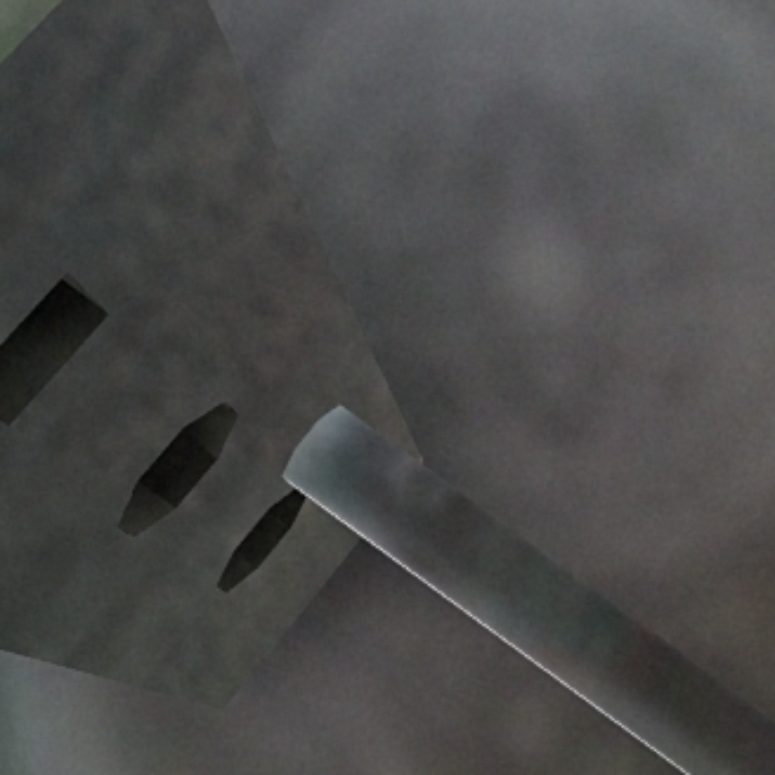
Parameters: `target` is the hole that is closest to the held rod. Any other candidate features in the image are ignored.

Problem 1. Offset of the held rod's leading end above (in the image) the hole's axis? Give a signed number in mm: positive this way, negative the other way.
4.8
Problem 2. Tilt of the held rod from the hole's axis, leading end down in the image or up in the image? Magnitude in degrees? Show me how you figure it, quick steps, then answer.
Leading end at (314,443)
20 mm back along its center line: (637,678)
If it were straight, that would be at (634,683)
The difference has a component of 5.2 px up in the image
At about 20.88 px/mm, that's 5.2 / 20.88 = 0.2 mm
Its tail end leans asin(0.2 / 20) = 1° that way, so its leading end points down in the image
So: Down, 1 degree
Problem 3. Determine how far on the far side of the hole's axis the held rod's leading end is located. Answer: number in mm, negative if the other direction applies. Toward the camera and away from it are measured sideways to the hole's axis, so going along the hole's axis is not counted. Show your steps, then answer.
Leading end at (314,443), hole at (179,469)
Gap along the axis ≈ 3.6 mm
Pushed straight in, it lands at (257,401)
Its miss has a component of 16.6 px away from the camera
Scale that way ≈ 5.96 px/mm
Offset = 16.6 / 5.96 = 2.8 mm
So: 2.8
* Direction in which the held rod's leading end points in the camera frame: [-0.82, -0.57, 0.10]
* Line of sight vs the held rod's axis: 76 degrees
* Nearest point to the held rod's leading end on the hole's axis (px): (238,514)
